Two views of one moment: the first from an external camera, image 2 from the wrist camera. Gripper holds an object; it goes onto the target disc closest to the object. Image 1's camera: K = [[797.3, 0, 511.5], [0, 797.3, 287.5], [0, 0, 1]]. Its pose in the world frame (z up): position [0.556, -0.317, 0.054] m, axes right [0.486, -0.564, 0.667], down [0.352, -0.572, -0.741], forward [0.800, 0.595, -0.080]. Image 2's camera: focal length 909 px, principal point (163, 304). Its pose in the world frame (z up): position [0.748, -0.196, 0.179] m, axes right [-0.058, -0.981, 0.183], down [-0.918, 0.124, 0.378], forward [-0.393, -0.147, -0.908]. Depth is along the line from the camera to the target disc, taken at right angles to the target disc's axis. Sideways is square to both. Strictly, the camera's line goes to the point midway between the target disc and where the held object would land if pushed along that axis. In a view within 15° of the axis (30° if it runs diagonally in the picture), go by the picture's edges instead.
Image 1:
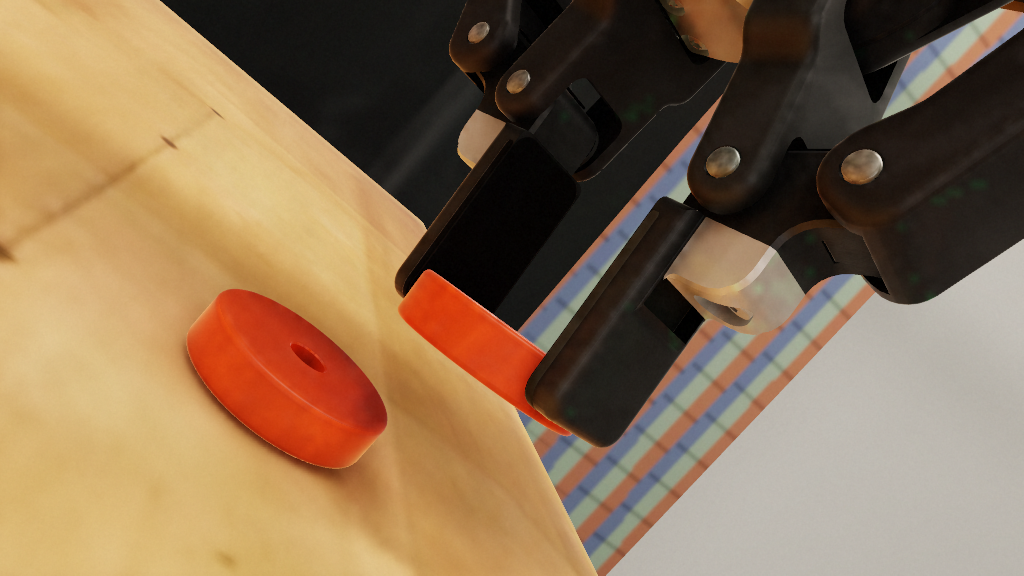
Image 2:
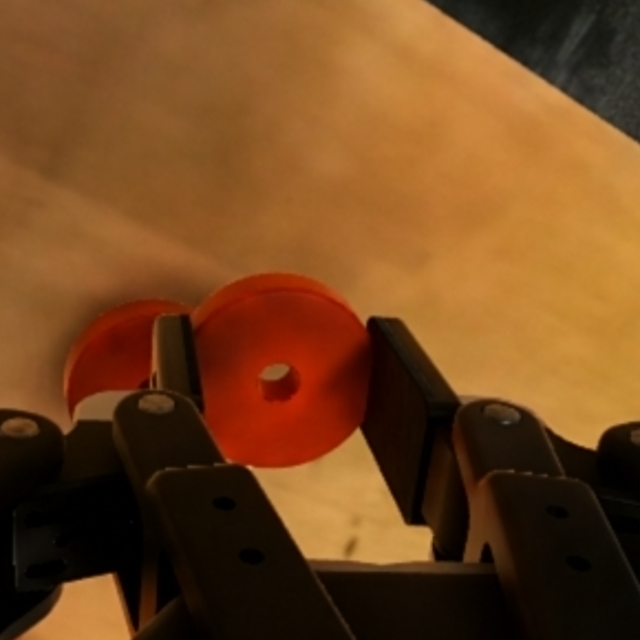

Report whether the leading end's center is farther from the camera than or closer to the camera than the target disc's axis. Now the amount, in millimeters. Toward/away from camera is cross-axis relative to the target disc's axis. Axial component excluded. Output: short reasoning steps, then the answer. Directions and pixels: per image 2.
Image 2: leading end at (271, 361), target disc at (154, 393)
Image 1: leading end at (482, 373), target disc at (308, 356)
Let g be the gap along the axis, d the offset away from image 2's camera, and s the offset to the right in image 2
s ≈ 24.0 mm
In image 2 it looks 2.2 mm out along the axis: 0.5 g + 0.86 d - 0.11 s = 2.2
In image 1 it looks 16.5 mm out along the axis: 0.95 g - 0.28 d - 0.12 s = 16.5
Solving: g = 18.8 mm, d = -5.3 mm
Answer: 5.3 mm closer

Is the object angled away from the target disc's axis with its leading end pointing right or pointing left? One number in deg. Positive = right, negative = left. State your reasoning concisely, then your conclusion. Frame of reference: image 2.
Leading end at (271, 361)
10 mm back along its center line: (279, 385)
If it were straight, that would be at (287, 385)
The difference has a component of 7.0 px left
At about 5.51 px/mm, that's 7.0 / 5.51 = 1.3 mm
Its rear end leans asin(1.3 / 10) = 7° that way, so its leading end points right
Answer: 7

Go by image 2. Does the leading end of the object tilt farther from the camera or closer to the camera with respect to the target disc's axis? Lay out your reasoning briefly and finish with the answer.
If it were straight, the object would be seen about 31° from end-on
It's seen about 26° from end-on
Its rear end leans 31 - 26 = 5° closer to the camera, so its leading end points farther from the camera
Answer: Farther
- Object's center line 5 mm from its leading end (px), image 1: (499, 349)
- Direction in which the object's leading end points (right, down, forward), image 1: [-0.59, 0.81, -0.03]
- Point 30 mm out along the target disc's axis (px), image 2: (182, 470)
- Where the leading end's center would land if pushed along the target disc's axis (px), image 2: (245, 323)
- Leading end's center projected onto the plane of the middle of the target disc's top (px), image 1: (411, 451)
